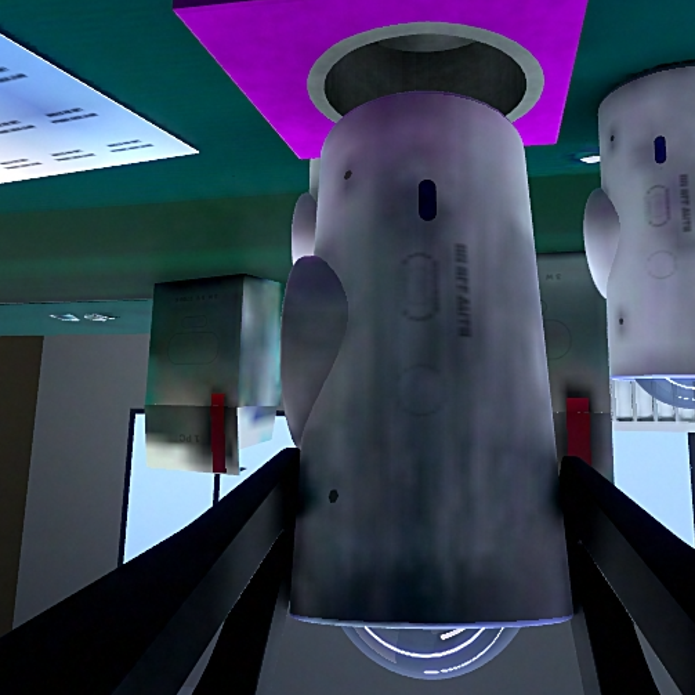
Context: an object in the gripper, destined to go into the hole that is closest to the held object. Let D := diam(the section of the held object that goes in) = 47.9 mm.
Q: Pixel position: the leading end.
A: [421, 159]

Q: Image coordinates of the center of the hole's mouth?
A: [424, 94]

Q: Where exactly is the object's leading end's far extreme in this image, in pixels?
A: [422, 213]

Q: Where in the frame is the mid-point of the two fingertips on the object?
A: [429, 477]

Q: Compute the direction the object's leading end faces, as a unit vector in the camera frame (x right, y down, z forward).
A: [0.00, -0.91, 0.41]

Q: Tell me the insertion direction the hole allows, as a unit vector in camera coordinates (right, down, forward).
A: [0.01, -0.99, 0.16]

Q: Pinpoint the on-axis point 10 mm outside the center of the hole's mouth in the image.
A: [424, 132]

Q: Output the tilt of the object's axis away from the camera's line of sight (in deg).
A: 53 deg

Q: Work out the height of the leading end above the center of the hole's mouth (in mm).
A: 17 mm

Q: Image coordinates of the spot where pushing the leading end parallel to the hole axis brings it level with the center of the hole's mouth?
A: [422, 93]

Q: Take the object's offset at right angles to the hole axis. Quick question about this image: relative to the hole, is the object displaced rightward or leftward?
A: It's displaced leftward.

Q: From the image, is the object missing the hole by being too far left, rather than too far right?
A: Yes

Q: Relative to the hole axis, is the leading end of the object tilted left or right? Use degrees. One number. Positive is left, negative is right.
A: +1

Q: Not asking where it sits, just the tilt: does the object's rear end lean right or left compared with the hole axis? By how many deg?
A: right, 1 deg

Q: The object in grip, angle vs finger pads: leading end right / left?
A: left

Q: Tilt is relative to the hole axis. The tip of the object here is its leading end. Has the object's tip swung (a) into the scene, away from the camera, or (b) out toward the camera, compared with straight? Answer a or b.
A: a
